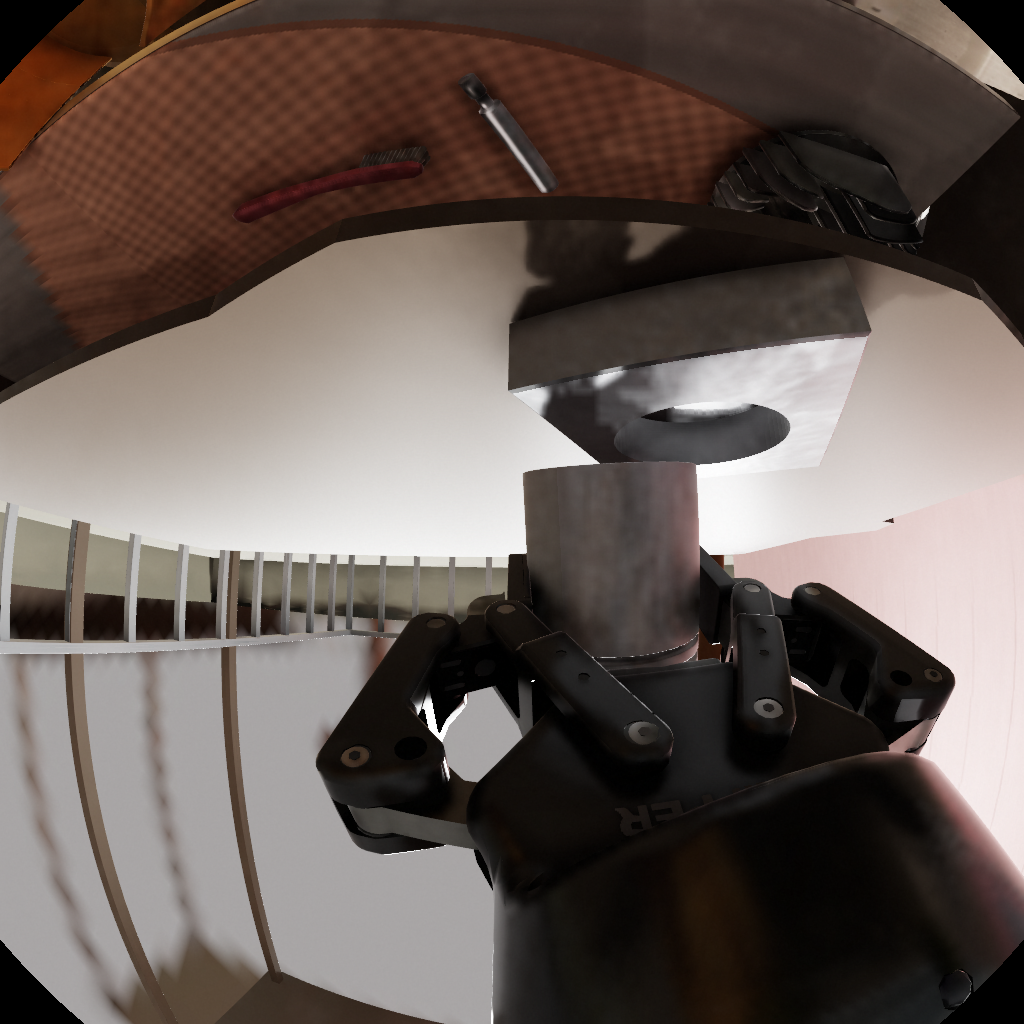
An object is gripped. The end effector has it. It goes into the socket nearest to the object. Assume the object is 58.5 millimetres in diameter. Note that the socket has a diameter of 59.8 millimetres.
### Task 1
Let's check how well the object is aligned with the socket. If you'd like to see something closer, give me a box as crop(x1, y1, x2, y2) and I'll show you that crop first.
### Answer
crop(240, 230, 840, 830)
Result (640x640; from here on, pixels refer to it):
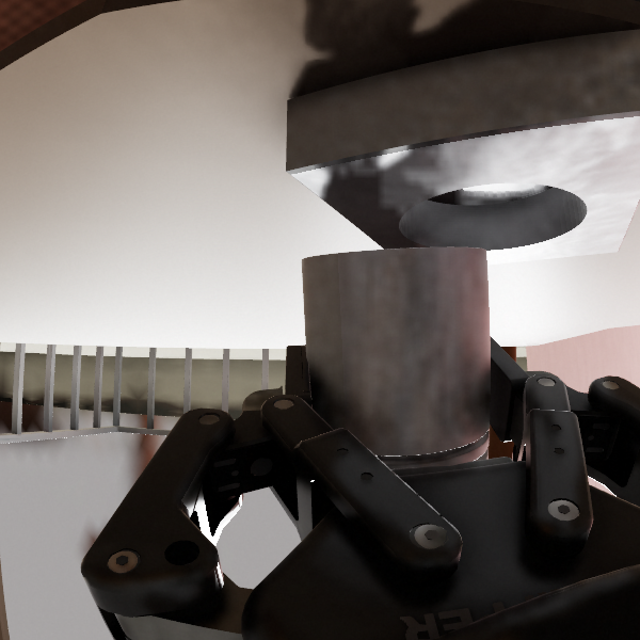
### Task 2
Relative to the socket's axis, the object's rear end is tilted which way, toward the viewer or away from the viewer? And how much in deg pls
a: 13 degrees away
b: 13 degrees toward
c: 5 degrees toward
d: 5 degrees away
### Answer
a
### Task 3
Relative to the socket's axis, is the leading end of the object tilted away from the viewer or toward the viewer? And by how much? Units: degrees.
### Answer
Toward, 13 degrees
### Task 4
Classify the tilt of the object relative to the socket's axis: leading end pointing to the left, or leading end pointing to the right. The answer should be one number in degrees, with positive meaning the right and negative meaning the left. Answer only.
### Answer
0
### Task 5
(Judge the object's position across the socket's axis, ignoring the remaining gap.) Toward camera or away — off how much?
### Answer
1.9 mm away from the camera.
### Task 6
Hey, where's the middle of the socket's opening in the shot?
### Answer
(493, 223)
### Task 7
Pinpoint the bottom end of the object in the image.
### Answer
(394, 254)
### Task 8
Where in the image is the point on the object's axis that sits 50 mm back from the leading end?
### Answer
(399, 410)
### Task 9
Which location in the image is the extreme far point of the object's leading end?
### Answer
(402, 258)
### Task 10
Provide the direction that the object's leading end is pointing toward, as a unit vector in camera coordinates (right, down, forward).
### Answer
[-0.05, -1.00, -0.03]
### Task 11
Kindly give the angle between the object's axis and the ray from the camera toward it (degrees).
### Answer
87 degrees
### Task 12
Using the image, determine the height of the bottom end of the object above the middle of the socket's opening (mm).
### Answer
7.7 mm
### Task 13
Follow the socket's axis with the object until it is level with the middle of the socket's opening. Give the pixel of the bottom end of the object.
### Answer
(393, 231)
